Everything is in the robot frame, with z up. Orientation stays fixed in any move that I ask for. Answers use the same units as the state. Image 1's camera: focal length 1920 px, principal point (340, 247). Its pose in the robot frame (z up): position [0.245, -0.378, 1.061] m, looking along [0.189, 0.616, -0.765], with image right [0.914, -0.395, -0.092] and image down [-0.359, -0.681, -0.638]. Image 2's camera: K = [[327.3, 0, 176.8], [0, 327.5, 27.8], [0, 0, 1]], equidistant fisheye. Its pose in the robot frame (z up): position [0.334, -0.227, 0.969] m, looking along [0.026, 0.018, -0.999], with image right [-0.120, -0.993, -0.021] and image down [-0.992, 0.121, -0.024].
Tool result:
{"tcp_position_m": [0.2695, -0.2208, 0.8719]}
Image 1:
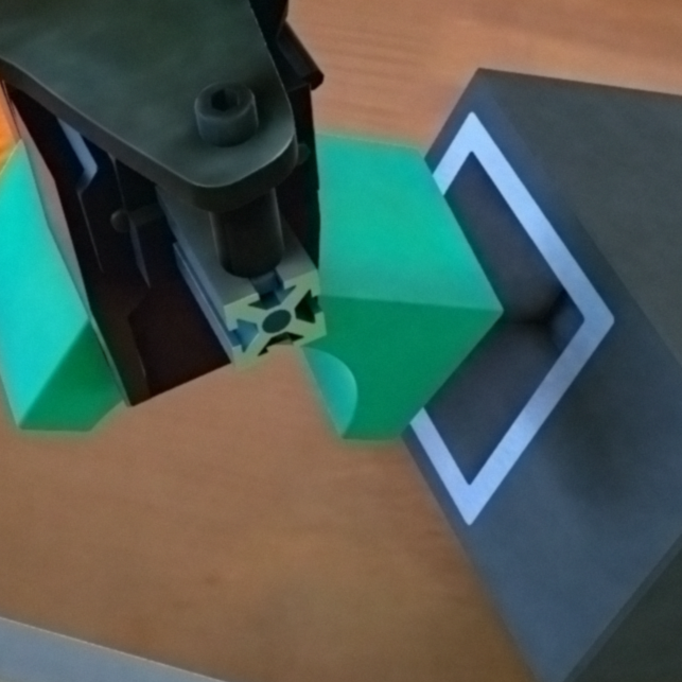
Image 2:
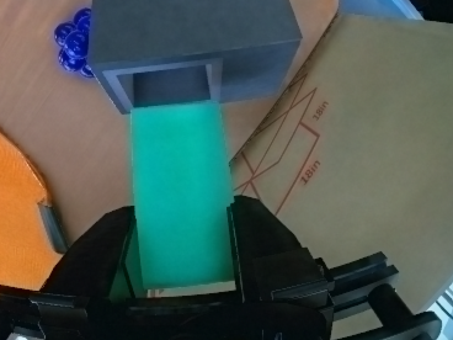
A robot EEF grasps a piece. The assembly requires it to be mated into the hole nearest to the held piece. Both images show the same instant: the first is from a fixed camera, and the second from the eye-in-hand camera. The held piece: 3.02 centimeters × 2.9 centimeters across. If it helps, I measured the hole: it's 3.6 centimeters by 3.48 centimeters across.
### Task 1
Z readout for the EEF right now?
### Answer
0.8719 m
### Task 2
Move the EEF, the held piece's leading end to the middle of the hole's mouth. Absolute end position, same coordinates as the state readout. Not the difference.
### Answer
[0.2796, -0.2187, 0.8582]
